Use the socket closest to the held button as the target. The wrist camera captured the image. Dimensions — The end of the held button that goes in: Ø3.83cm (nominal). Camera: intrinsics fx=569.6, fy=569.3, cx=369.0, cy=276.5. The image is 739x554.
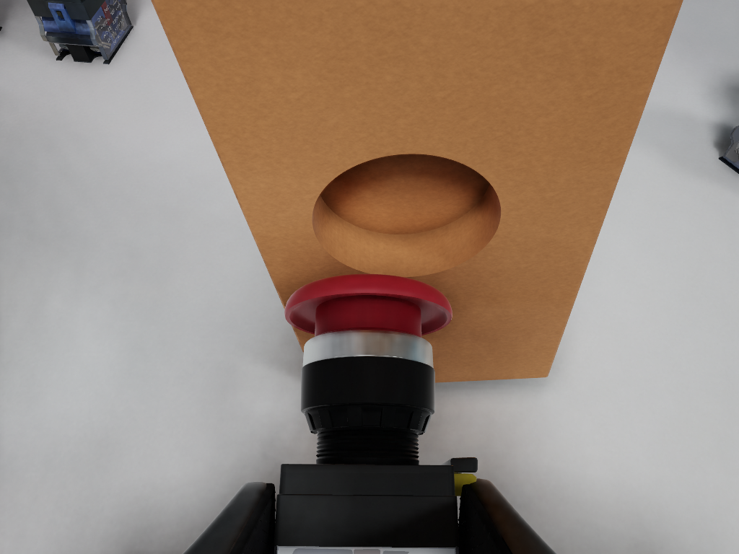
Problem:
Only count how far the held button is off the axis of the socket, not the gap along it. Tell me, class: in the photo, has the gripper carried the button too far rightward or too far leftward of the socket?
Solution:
It has carried it too far leftward.

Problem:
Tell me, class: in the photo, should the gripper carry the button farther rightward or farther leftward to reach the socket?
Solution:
It should carry it farther rightward.

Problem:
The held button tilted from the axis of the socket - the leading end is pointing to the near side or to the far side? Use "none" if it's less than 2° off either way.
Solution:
Near side

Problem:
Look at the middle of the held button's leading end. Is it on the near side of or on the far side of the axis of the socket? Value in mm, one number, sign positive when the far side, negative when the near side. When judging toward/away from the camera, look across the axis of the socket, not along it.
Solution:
18.9

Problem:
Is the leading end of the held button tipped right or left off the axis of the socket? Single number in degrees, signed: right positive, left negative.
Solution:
1

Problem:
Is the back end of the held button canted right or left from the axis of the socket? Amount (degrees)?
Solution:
Left, 1°

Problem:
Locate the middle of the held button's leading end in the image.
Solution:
(368, 295)

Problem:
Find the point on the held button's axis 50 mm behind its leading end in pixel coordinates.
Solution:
(366, 530)

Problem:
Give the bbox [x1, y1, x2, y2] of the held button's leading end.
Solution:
[293, 268, 443, 317]

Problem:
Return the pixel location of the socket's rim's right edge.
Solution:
(500, 221)

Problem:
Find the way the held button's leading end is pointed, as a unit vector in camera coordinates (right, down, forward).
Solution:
[0.01, -0.94, 0.35]

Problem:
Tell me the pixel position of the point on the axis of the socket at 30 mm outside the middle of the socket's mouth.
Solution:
(412, 351)

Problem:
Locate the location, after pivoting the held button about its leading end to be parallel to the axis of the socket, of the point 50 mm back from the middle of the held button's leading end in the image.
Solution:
(369, 525)

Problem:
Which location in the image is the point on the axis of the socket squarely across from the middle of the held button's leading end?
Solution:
(407, 244)

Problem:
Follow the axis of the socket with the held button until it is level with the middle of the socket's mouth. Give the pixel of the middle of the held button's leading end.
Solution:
(368, 276)
